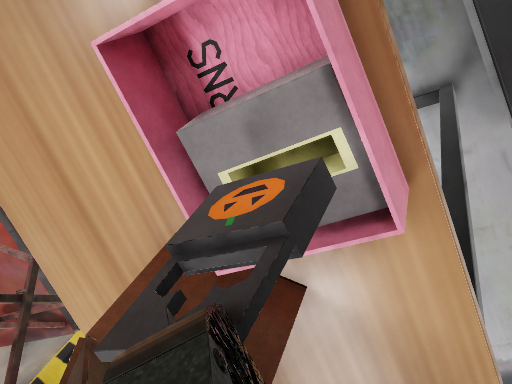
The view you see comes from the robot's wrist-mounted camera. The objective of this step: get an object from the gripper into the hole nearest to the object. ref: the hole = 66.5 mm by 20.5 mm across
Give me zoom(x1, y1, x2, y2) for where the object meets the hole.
zoom(80, 60, 360, 340)
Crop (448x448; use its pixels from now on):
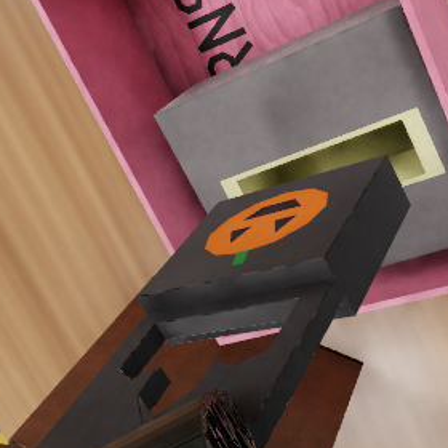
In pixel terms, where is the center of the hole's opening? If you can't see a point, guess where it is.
(326, 177)
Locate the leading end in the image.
(309, 203)
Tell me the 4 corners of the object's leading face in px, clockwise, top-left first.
(218, 201), (387, 153), (411, 205), (243, 245)
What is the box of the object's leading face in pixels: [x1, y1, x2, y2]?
[218, 153, 411, 245]
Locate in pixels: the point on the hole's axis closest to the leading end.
(302, 215)
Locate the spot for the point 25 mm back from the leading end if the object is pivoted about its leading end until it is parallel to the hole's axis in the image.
(284, 240)
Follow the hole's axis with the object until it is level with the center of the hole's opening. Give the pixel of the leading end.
(333, 166)
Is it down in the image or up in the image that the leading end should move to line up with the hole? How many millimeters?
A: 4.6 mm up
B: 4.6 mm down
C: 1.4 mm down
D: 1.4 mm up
B
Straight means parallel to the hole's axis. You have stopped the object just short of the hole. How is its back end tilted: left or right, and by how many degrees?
Left, 5°
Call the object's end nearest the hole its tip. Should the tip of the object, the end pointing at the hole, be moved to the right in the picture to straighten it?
No
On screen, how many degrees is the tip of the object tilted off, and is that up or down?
7°, up
